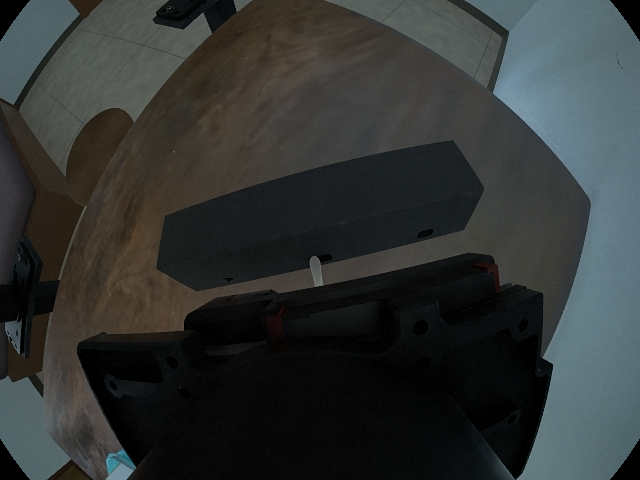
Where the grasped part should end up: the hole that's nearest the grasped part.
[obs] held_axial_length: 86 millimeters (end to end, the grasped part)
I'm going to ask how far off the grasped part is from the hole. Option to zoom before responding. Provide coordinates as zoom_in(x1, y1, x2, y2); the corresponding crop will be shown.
zoom_in(240, 220, 340, 320)
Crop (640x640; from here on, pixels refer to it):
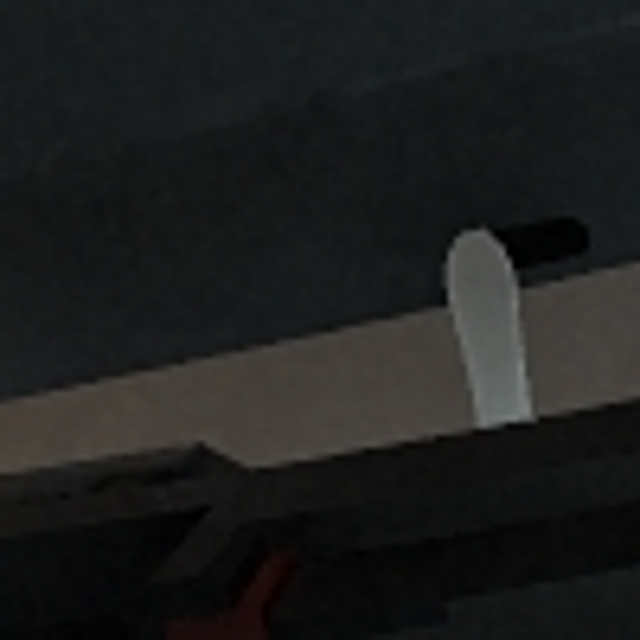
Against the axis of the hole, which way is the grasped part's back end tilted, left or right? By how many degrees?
1° right
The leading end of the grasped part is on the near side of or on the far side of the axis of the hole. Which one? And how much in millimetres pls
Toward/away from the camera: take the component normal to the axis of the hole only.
10.7 mm to the near side
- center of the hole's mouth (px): (533, 245)
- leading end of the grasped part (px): (472, 237)
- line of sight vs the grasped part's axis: 60°
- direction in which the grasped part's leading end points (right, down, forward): [-0.16, -0.81, 0.56]
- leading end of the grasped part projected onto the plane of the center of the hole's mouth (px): (467, 207)
